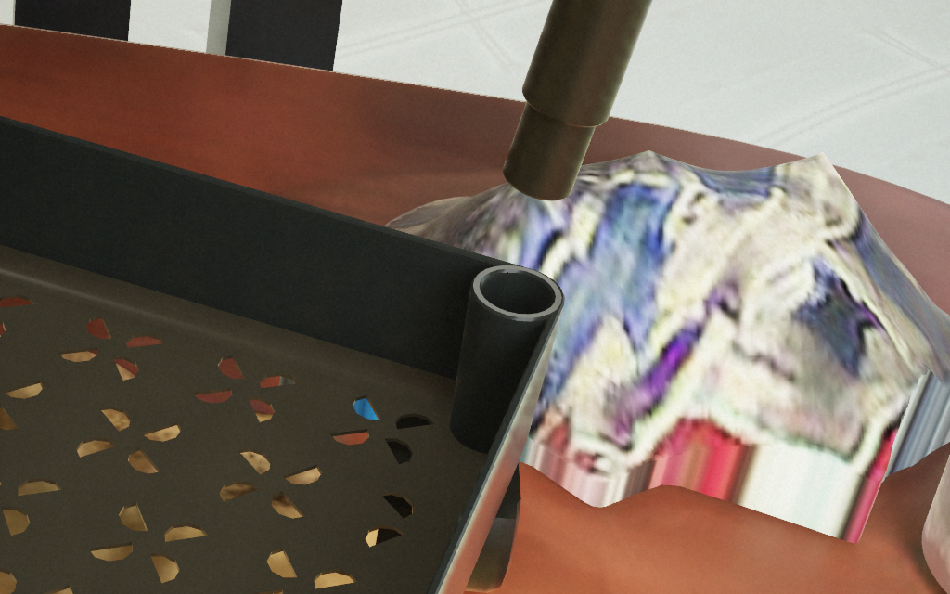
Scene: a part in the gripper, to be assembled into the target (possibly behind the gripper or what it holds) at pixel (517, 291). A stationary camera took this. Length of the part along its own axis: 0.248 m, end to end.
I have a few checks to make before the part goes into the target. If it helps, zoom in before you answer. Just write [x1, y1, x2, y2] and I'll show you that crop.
[390, 0, 790, 400]
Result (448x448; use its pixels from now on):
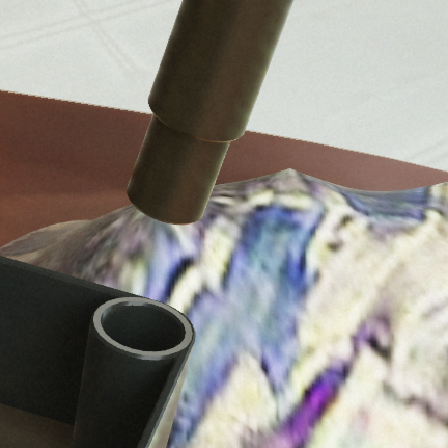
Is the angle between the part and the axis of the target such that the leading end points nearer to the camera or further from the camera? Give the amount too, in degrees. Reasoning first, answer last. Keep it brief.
If it were straight, the part would be seen about 59° from end-on
It's seen about 63° from end-on
Its upper end leans 63 - 59 = 4° further from the camera, so its leading end points nearer to the camera
Final answer: nearer, 4°
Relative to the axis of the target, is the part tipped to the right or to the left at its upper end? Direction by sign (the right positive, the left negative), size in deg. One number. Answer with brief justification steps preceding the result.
Leading end at (163, 204)
30 mm back along its center line: (220, 47)
If it were straight, that would be at (196, 47)
The difference has a component of 23.7 px to the right
At about 6.22 px/mm, that's 23.7 / 6.22 = 3.8 mm
Its upper end leans asin(3.8 / 30) = 7° that way, so its leading end points to the left
Final answer: 7
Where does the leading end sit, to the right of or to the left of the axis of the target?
left
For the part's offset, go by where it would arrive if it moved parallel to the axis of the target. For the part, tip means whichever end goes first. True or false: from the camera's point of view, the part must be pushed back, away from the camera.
False
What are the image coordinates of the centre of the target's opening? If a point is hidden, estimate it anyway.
(142, 326)
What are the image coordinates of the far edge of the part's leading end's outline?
(167, 186)
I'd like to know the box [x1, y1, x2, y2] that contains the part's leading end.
[125, 182, 202, 226]
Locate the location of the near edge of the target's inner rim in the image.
(138, 349)
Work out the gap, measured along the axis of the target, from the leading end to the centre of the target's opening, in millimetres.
21.1 mm
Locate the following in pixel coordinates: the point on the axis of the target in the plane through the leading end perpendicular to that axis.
(164, 222)
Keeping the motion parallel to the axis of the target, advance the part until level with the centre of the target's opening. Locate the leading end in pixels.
(142, 307)
